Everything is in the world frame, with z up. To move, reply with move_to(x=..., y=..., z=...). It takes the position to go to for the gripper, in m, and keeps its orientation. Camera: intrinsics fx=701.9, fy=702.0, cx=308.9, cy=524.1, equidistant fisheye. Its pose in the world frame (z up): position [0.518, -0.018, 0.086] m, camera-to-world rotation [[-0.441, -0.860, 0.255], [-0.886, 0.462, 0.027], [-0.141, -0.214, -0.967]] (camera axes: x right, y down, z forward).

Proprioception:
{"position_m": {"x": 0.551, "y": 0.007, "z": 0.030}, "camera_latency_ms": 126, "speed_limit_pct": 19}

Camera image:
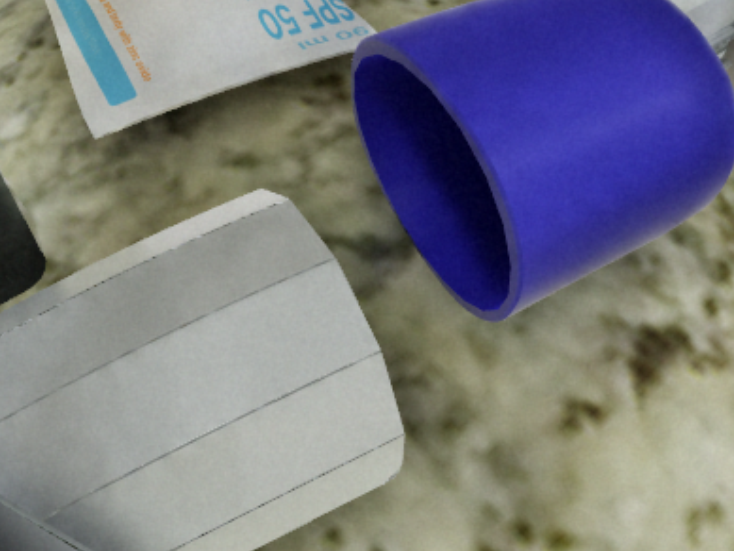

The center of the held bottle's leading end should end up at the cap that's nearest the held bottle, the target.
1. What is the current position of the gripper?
{"x": 0.551, "y": 0.007, "z": 0.030}
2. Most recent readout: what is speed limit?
19%
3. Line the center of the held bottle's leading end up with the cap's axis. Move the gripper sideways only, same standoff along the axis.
move_to(x=0.564, y=0.007, z=0.027)
